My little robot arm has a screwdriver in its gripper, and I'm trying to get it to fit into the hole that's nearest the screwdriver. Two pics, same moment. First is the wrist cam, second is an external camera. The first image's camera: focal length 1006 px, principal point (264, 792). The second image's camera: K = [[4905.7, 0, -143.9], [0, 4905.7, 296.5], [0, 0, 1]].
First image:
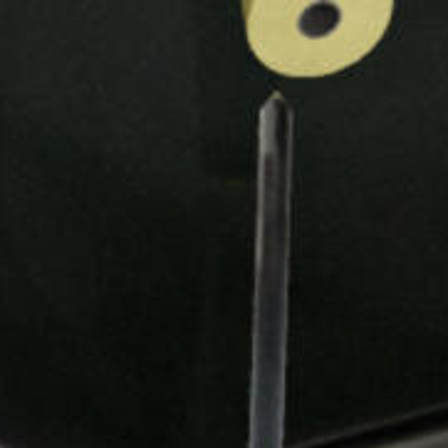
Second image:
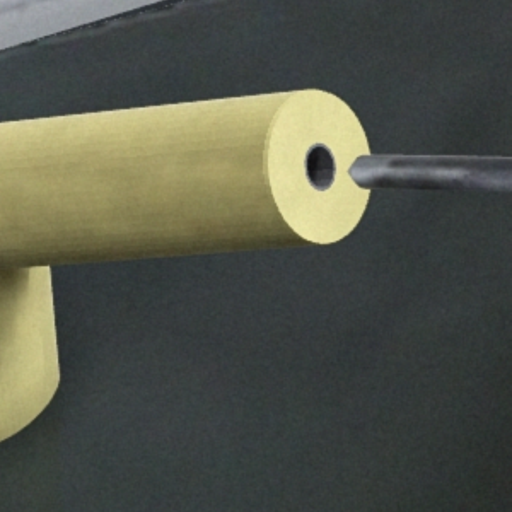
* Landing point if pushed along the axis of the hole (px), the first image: (263, 4)
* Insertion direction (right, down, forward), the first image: [-0.14, -0.99, 0.06]
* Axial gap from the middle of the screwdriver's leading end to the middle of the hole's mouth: 11 mm
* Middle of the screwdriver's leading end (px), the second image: (346, 171)

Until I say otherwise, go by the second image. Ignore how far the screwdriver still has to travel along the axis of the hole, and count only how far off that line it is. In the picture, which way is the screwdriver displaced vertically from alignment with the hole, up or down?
Down
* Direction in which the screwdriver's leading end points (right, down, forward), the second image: [-0.56, -0.02, 0.83]

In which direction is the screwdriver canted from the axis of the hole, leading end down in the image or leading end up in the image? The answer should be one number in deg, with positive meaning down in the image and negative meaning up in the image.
-4

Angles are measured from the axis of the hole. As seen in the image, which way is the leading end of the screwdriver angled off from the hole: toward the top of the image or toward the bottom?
top
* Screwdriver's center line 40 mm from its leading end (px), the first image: (268, 421)
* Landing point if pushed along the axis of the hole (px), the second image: (276, 177)

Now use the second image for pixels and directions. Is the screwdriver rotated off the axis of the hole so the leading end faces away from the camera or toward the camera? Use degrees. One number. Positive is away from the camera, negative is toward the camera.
9

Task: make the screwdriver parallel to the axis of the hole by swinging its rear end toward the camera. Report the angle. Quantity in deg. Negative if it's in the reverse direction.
-9

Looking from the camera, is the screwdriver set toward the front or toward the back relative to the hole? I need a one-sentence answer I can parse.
It is set toward the front.

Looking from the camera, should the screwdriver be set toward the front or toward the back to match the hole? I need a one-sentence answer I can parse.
It should be set toward the back.
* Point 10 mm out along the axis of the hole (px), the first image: (331, 98)
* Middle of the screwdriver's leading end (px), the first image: (276, 90)
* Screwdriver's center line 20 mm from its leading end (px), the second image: (465, 172)
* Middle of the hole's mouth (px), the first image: (319, 20)
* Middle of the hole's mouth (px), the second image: (320, 167)
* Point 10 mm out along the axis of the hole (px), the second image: (385, 161)

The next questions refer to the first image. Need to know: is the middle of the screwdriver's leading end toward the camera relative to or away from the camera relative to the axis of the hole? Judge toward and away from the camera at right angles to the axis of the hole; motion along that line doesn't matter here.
Toward

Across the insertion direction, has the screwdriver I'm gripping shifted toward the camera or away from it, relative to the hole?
It has shifted toward the camera.

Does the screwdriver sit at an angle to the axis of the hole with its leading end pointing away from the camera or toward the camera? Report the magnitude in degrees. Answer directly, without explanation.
Away, 3°

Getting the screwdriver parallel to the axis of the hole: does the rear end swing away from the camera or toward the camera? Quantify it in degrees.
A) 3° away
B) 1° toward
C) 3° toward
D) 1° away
A
